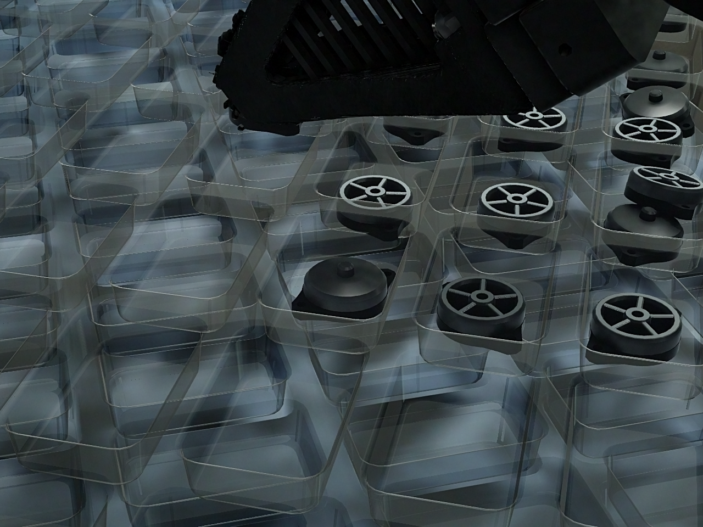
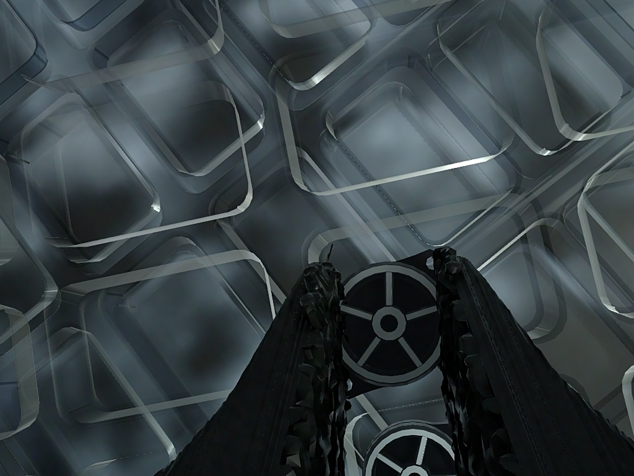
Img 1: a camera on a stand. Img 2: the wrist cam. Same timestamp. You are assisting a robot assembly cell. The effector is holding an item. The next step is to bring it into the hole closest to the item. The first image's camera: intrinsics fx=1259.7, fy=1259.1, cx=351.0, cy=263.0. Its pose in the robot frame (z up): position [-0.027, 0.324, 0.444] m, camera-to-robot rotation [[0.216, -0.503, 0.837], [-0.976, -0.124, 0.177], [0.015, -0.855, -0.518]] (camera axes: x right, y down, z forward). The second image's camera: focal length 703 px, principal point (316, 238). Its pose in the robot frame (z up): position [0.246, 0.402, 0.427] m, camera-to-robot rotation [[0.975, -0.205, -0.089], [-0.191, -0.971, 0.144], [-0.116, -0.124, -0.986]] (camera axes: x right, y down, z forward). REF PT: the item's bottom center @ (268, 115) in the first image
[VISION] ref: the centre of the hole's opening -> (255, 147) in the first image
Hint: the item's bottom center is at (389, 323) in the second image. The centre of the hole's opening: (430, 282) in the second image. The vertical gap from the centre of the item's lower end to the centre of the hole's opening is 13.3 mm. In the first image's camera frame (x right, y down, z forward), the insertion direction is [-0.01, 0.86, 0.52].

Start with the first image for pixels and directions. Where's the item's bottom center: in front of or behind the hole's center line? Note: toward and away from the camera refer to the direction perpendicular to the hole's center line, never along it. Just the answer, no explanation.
in front
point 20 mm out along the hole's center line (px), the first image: (254, 74)
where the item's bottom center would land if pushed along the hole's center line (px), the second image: (390, 324)
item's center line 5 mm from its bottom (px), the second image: (389, 323)
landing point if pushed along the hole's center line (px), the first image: (269, 163)
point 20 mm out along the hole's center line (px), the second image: (436, 273)
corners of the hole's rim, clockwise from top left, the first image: (230, 108), (325, 119), (284, 190), (179, 177)
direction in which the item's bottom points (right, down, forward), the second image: [0.12, 0.13, 0.98]
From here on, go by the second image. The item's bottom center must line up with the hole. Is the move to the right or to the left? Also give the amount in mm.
7.1 mm right
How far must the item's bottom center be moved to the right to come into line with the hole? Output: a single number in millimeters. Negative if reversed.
7.1
